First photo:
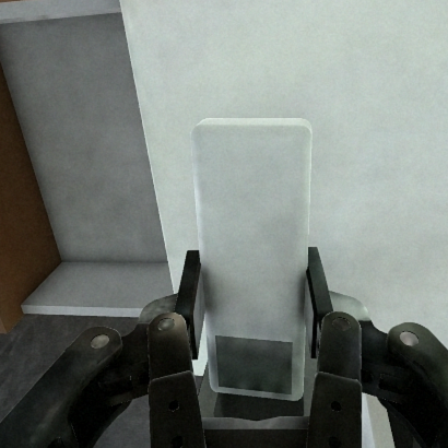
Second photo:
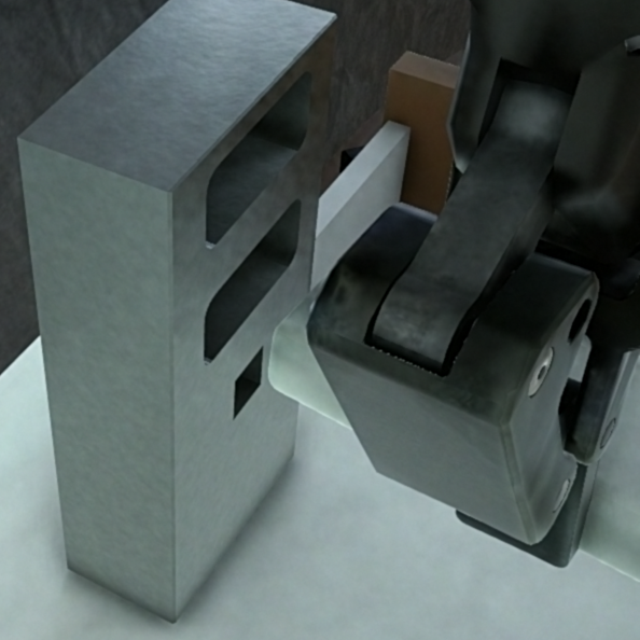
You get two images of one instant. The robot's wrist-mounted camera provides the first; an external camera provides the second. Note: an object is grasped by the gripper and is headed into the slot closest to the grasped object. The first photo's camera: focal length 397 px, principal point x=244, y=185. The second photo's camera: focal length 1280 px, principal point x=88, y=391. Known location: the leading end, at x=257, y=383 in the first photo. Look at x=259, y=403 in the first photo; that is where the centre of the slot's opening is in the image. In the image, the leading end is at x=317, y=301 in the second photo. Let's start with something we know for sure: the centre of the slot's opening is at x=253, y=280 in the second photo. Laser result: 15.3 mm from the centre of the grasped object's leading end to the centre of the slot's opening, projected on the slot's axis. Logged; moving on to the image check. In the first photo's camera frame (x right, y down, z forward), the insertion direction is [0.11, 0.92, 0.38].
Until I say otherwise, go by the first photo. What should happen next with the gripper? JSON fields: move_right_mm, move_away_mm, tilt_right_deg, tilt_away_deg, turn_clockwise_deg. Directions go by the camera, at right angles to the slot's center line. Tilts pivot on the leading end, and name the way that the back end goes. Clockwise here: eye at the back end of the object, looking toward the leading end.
{"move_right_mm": -0.4, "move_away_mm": 1.8, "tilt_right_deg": -5, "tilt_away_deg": -1, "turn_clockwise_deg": -1}
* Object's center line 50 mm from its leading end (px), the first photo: x=255, y=292
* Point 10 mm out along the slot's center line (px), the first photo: x=257, y=388
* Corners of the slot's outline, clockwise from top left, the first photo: x=219, y=385, x=304, y=388, x=304, y=425, x=211, y=420
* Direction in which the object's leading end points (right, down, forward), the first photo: [0.03, 0.93, 0.36]
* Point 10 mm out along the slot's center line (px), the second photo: x=295, y=296
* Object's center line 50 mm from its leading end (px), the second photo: x=541, y=410
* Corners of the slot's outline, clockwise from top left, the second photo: x=302, y=190, x=296, y=256, x=203, y=372, x=204, y=306
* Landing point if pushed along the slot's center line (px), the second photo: x=252, y=276
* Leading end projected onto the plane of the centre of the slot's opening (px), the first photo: x=260, y=407

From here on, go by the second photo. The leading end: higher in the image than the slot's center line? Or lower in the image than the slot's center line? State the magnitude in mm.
Higher, 0.6 mm

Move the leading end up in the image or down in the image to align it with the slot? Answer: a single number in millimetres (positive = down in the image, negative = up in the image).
+0.6
